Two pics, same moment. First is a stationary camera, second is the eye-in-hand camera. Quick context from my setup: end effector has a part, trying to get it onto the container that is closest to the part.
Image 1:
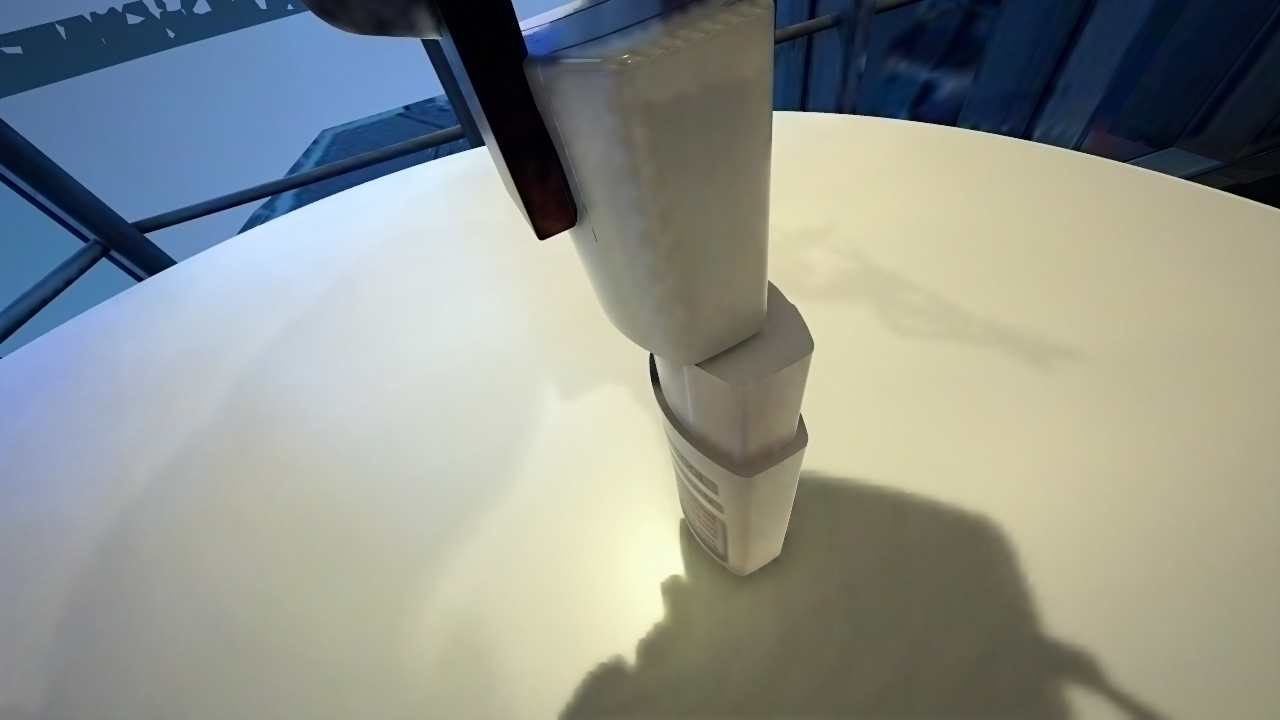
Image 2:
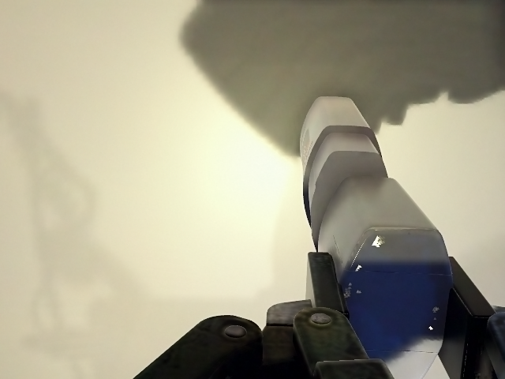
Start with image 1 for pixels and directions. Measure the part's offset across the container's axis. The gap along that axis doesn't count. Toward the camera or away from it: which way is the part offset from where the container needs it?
Away
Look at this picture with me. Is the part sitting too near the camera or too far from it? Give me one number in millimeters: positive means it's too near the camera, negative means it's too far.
-6.7 mm
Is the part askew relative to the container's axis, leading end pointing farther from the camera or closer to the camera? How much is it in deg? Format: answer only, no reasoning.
Farther, 1 deg
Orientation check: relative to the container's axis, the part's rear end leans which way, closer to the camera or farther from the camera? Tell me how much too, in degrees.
Closer, 1 deg
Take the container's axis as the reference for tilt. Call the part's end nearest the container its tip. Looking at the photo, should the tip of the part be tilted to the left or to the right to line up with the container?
To the left.
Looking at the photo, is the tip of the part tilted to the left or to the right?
To the right.
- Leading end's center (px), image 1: [667, 282]
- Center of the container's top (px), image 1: [715, 305]
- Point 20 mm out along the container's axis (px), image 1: [710, 210]
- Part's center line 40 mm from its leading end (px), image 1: [618, 53]
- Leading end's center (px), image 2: [363, 243]
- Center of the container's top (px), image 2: [350, 211]
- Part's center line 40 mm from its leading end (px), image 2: [389, 304]
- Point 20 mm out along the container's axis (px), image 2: [356, 235]
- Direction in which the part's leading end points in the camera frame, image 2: [0.01, -0.31, 0.95]
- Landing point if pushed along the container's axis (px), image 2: [363, 241]
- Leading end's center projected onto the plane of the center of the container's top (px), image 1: [668, 290]
